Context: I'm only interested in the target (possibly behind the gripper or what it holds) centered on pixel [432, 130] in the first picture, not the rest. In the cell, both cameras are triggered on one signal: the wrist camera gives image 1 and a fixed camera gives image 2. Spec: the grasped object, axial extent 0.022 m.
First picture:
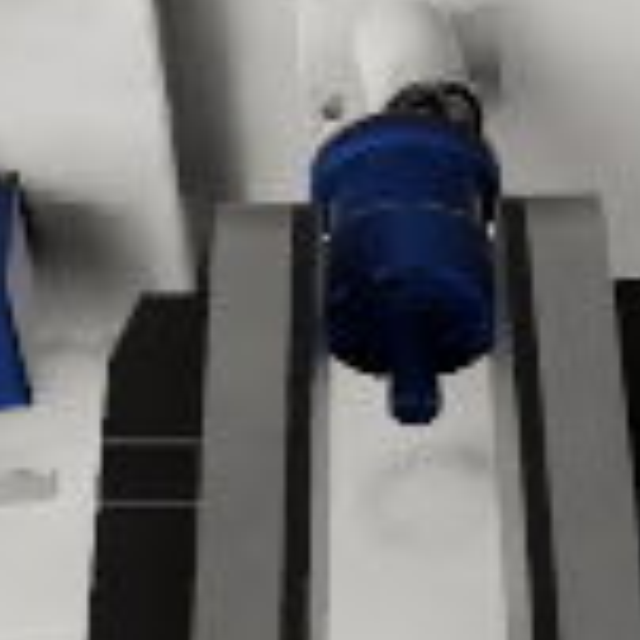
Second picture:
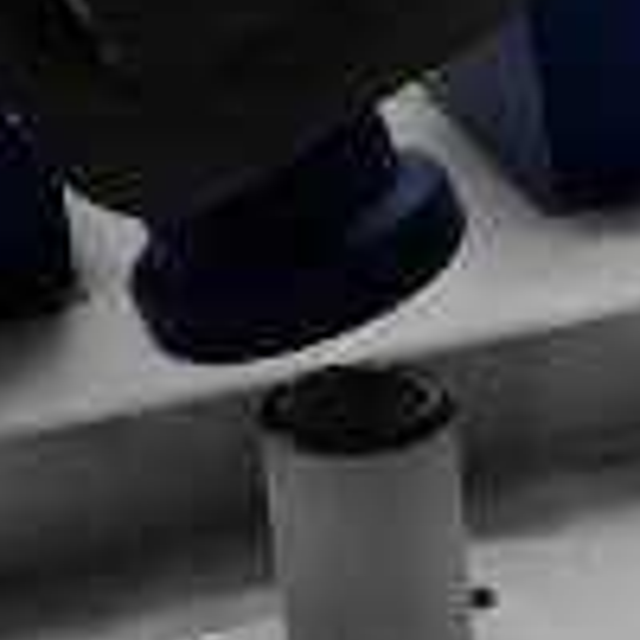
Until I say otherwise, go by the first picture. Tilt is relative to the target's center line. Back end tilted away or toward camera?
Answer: away
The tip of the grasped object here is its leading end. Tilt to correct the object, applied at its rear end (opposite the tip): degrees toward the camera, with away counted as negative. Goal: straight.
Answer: 13°
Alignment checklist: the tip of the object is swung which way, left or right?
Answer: right
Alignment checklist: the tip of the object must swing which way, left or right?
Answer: left
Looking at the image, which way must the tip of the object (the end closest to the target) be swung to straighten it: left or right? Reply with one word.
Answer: left
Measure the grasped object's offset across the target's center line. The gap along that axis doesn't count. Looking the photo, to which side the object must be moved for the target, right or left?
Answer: Right
